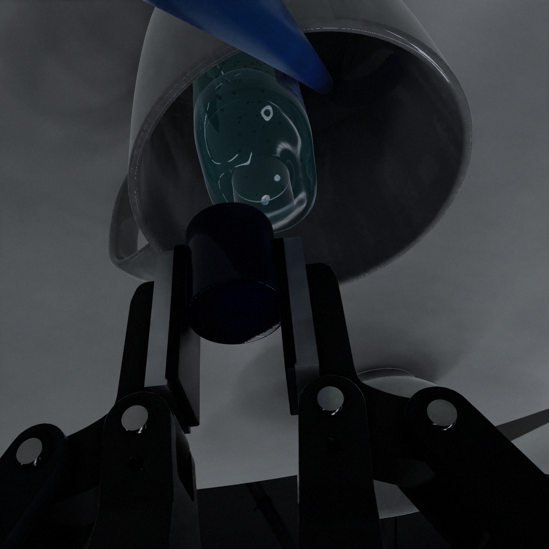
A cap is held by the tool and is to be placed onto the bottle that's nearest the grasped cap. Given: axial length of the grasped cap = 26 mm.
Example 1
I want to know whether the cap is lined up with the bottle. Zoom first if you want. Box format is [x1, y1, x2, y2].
[110, 70, 370, 330]
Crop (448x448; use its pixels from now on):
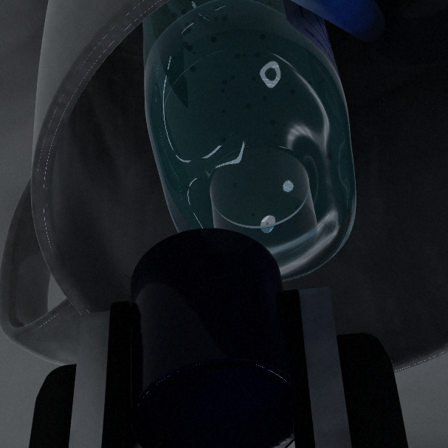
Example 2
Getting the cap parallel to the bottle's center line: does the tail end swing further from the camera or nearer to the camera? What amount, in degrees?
3° further
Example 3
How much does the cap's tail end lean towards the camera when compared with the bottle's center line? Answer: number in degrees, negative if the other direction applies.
3
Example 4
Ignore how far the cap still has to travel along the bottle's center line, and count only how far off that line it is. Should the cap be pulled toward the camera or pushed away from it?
pulled
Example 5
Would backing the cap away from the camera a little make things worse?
Yes
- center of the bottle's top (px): [259, 188]
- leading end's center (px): [206, 285]
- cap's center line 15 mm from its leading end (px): [214, 359]
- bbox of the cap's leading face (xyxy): [130, 226, 280, 338]
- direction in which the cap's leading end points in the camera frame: [-0.13, -0.72, 0.68]
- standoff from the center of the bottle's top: 12.4 mm
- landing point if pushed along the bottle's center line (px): [201, 230]
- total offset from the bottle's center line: 12.0 mm
